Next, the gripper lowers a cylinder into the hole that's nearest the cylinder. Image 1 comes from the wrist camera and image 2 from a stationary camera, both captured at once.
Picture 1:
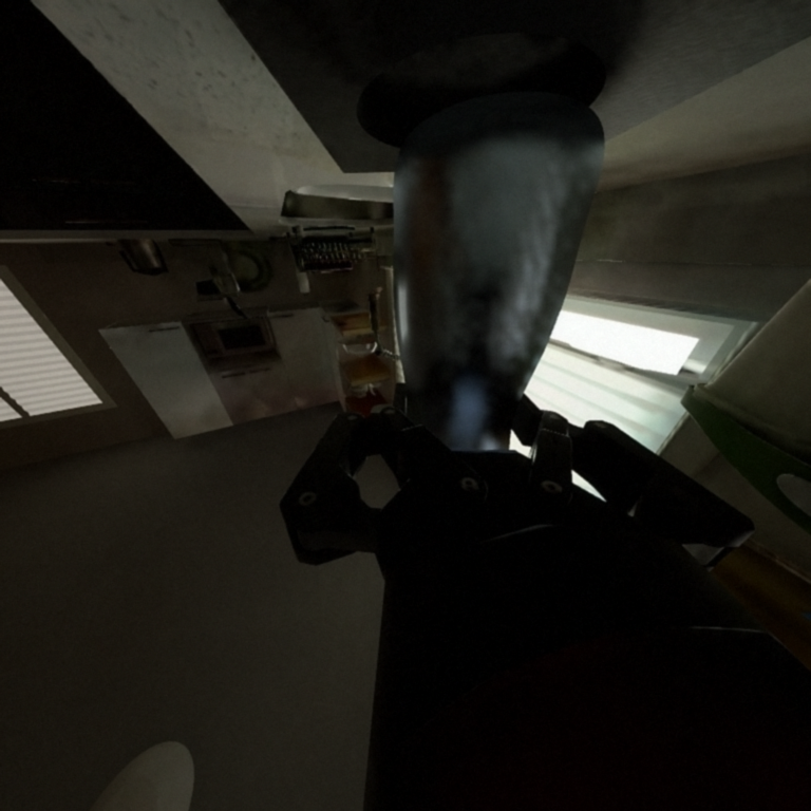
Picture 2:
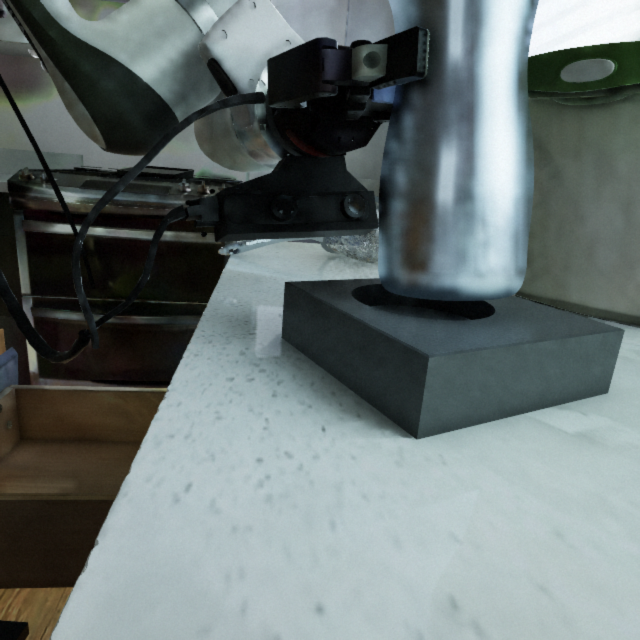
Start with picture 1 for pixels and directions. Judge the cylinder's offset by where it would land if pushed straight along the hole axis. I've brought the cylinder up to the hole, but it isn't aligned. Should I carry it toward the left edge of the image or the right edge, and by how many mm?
The left edge, 10.0 mm
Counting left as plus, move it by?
10.0 mm
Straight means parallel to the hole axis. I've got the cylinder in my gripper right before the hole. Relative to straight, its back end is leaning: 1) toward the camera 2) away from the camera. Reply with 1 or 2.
1
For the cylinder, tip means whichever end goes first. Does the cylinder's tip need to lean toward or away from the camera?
It needs to lean toward the camera.
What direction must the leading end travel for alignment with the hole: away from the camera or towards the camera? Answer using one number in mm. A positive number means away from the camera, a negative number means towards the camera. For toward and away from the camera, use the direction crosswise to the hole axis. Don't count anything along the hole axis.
-10.5
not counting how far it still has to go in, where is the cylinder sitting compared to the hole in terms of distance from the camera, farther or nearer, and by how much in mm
farther, 10.5 mm
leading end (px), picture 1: (492, 149)
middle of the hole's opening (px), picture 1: (469, 116)
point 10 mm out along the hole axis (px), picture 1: (466, 153)
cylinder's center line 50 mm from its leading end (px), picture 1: (474, 283)
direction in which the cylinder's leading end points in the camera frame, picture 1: [0.02, -0.89, -0.46]
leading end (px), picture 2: (448, 290)
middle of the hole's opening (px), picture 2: (421, 299)
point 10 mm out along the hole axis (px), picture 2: (424, 283)
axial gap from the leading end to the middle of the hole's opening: 7.2 mm
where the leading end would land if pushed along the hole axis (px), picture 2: (446, 301)
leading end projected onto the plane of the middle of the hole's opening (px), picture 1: (495, 124)
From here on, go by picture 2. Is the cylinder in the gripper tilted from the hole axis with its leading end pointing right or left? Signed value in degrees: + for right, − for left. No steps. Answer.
5.5
